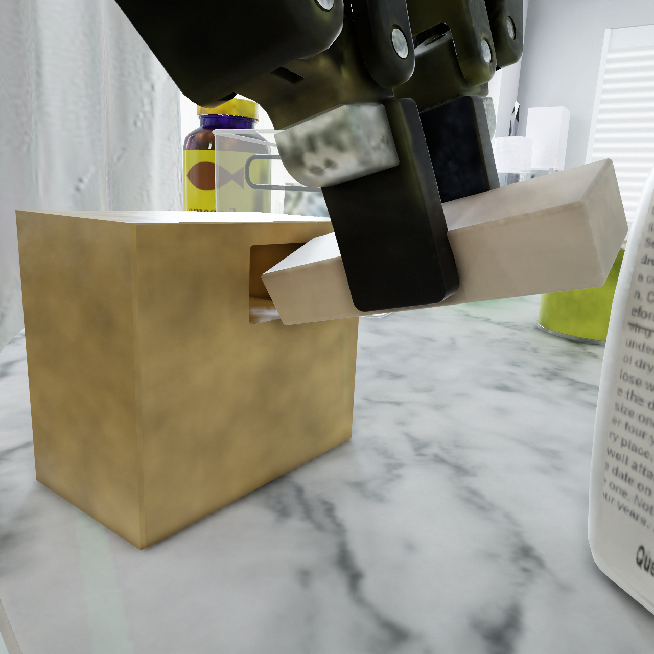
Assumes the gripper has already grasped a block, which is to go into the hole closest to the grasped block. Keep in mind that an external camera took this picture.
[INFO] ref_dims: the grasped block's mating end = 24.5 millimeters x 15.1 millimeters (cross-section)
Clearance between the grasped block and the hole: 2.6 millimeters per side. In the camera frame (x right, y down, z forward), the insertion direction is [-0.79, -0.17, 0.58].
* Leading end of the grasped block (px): (298, 280)
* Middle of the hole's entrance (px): (288, 280)
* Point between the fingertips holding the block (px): (440, 283)
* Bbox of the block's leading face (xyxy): [258, 237, 333, 326]
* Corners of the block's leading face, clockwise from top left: (258, 275), (313, 237), (333, 284), (283, 326)
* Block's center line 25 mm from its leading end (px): (373, 265)
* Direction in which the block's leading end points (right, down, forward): [-0.75, 0.09, 0.66]
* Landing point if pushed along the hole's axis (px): (288, 278)
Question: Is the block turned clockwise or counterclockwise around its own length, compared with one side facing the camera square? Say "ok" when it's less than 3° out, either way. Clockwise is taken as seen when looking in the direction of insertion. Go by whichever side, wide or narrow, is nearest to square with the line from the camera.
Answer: Counterclockwise
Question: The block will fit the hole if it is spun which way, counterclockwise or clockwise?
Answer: clockwise
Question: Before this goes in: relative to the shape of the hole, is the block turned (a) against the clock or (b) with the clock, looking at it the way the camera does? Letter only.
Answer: a
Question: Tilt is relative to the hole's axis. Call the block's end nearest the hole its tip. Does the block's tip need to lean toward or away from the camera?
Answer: It needs to lean toward the camera.
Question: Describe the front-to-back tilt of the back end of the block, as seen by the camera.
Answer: Leaning toward the camera
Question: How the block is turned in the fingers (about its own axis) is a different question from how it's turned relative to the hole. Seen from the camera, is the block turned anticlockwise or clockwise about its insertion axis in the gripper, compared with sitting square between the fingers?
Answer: Anticlockwise
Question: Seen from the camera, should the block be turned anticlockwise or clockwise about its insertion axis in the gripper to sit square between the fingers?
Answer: Clockwise
